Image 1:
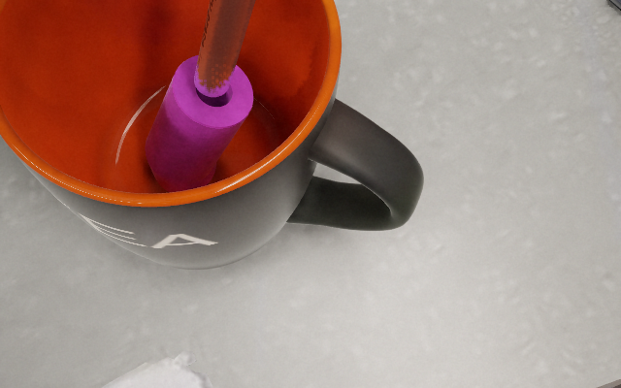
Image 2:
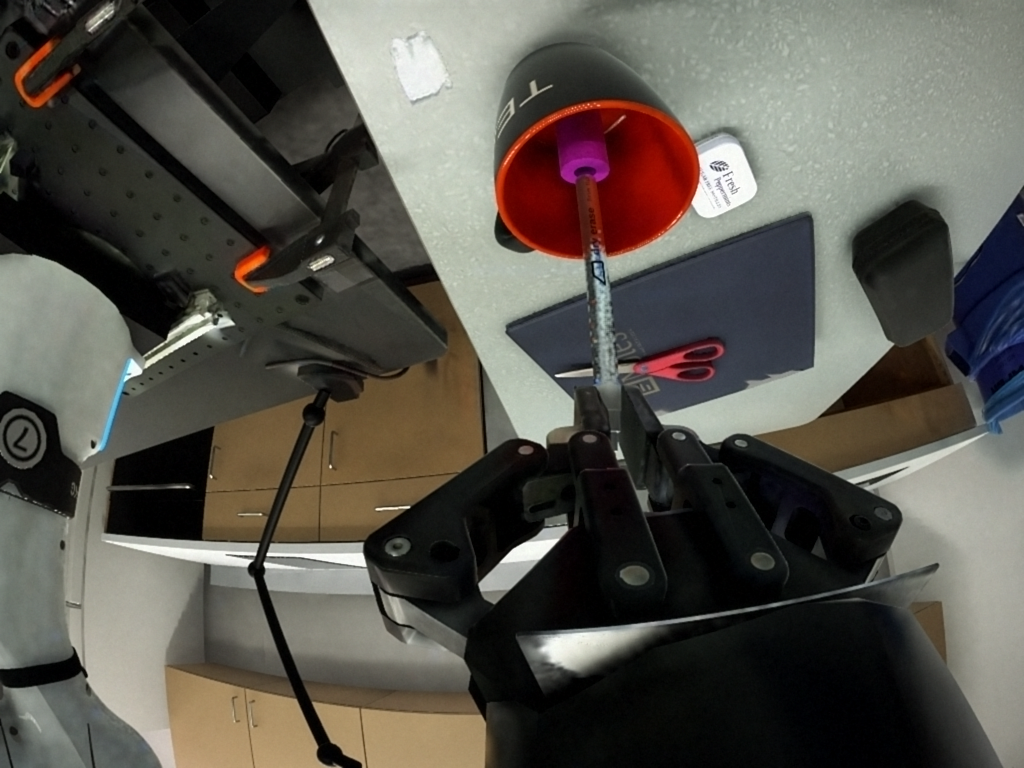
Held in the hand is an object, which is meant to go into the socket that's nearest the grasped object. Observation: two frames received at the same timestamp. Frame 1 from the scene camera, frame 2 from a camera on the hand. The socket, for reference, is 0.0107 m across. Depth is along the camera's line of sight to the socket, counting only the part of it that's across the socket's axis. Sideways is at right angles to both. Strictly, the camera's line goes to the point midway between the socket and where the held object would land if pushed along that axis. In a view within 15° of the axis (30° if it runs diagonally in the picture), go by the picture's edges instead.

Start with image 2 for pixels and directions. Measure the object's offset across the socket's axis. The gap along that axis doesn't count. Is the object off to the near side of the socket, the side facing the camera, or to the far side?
near

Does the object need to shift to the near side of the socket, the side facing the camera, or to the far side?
far

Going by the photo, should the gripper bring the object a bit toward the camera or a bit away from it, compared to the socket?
A bit away from the camera, 2.5 mm.

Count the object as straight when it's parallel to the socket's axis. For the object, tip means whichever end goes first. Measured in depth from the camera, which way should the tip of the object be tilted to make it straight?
Toward the camera

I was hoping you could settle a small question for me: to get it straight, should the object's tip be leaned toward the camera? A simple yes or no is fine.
Yes

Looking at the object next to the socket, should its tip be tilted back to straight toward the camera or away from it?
Its tip should be tilted back toward the camera.
